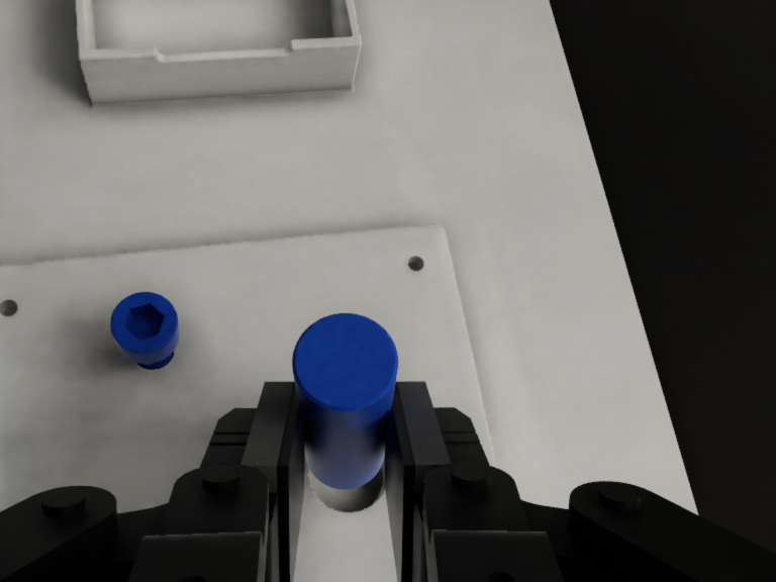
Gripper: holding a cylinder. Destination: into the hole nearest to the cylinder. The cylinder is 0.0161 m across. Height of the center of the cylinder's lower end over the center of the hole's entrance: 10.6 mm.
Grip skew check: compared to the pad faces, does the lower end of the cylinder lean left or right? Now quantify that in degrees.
0 degrees

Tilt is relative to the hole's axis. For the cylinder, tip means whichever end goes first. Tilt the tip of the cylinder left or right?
Left

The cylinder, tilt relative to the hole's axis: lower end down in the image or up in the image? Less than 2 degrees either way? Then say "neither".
Down

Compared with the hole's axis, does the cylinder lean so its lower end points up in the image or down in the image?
Down

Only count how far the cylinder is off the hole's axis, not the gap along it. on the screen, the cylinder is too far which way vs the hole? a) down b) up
b

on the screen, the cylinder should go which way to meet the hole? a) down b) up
a
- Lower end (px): (345, 450)
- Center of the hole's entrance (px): (348, 470)
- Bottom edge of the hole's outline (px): (347, 512)
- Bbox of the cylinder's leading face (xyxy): [305, 412, 384, 490]
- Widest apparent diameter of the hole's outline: 82 px
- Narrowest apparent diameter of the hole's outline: 80 px
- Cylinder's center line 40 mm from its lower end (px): (345, 381)
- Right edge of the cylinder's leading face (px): (384, 450)
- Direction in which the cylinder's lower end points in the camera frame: [-0.04, 0.44, 0.90]
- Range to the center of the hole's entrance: 18.9 cm
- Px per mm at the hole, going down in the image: 4.7
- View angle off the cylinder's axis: 16 degrees
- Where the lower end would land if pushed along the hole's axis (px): (339, 459)
